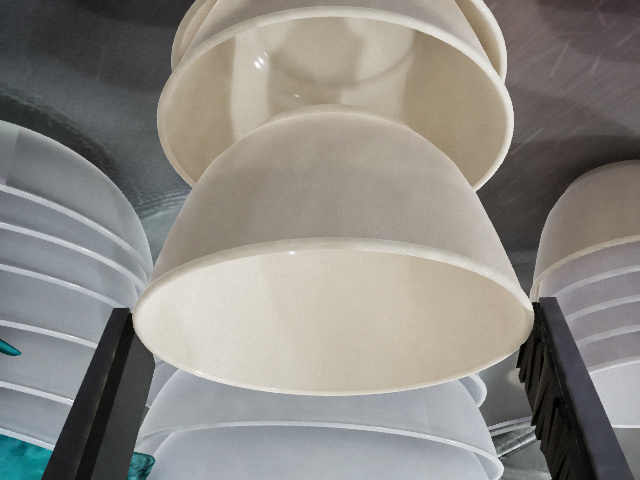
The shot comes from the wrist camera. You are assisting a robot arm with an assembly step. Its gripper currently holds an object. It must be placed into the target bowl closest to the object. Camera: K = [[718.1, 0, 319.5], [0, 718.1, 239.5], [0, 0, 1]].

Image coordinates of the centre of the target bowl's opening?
[334, 145]
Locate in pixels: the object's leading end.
[331, 164]
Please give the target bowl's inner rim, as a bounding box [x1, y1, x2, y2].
[165, 17, 506, 230]
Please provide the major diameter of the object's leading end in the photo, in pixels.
190 px
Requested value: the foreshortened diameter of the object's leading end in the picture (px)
110 px
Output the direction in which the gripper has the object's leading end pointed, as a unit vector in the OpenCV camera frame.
[0.00, -0.88, 0.48]
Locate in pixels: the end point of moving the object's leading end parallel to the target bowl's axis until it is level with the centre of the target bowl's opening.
[331, 158]
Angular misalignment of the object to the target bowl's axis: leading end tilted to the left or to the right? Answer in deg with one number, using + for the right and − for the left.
-1
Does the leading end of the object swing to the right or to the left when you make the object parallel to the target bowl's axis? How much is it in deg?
right, 1°
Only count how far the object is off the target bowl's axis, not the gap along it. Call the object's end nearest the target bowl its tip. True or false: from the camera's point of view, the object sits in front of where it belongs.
False
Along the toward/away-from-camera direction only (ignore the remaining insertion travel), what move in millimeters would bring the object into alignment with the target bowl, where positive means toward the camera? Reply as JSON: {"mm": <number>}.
{"mm": 5.6}
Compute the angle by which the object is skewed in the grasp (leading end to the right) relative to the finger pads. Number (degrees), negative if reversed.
0
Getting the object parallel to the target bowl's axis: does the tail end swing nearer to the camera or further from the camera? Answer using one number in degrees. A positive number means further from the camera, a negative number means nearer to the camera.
-1
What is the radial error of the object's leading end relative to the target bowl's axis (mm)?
5.6 mm
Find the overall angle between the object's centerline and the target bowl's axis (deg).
1°
